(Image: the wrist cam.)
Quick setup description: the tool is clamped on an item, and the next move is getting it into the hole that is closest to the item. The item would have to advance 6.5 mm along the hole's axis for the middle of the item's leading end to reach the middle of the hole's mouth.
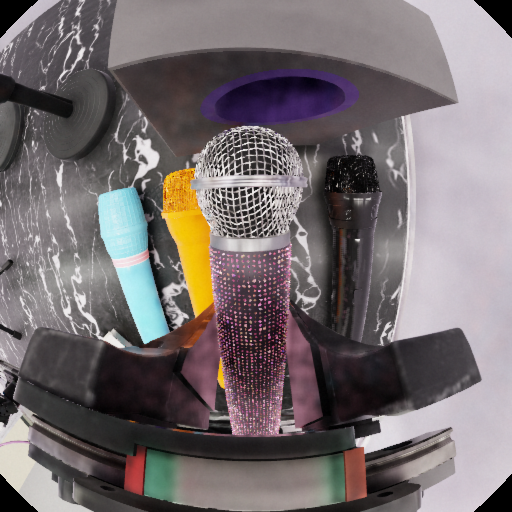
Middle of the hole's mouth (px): (280, 104)
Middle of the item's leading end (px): (248, 127)
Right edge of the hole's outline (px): (342, 103)
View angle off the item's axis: 75°
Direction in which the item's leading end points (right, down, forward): [-0.01, -0.96, -0.29]
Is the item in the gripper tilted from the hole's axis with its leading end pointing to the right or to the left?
Right
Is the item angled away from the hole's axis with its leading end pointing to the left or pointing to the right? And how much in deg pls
Right, 6°
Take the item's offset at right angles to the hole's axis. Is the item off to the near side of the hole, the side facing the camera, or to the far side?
far
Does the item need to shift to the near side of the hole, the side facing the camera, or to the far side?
near
